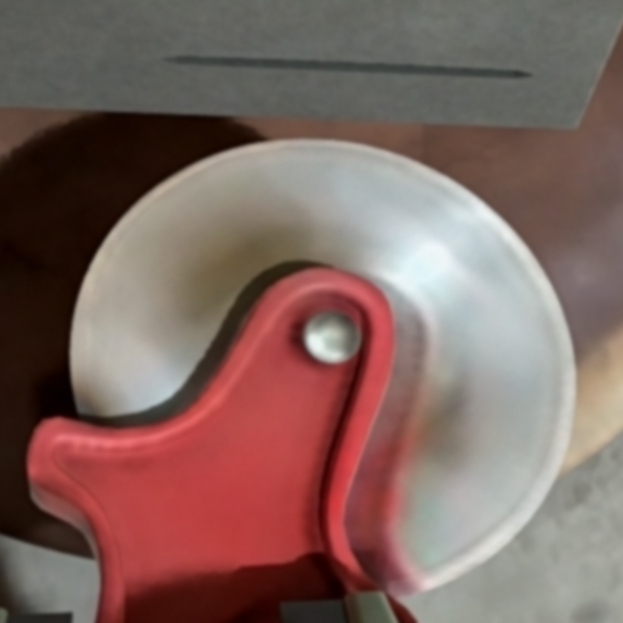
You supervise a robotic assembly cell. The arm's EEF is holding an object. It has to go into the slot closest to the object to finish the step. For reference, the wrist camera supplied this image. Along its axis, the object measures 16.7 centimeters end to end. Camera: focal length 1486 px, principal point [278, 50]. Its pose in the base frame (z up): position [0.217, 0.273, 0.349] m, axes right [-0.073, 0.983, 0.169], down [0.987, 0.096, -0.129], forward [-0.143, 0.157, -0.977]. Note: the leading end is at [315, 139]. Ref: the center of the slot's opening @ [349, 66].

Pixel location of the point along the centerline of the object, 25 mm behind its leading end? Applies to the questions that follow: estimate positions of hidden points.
[323, 281]

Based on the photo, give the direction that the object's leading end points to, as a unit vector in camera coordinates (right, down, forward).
[-0.03, -0.78, 0.63]

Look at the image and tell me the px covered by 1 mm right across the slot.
6.3

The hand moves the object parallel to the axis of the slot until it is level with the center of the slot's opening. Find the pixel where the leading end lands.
[312, 72]

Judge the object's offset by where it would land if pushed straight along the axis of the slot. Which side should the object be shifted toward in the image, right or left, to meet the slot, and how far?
Right, 5.9 mm

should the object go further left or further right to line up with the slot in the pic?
further right

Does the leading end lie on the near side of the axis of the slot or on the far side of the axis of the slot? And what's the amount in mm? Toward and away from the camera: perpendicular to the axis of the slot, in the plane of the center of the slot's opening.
1.0 mm to the far side

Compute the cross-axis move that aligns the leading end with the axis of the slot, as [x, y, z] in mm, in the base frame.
[-1.2, 5.5, 2.1]

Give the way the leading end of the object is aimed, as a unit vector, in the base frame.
[-0.85, 0.00, -0.52]

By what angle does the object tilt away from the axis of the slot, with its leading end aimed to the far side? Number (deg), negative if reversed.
+0.4

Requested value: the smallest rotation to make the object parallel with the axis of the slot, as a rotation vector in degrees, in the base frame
[0, 0, 0]

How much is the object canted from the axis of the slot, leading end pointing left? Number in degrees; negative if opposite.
+0.3
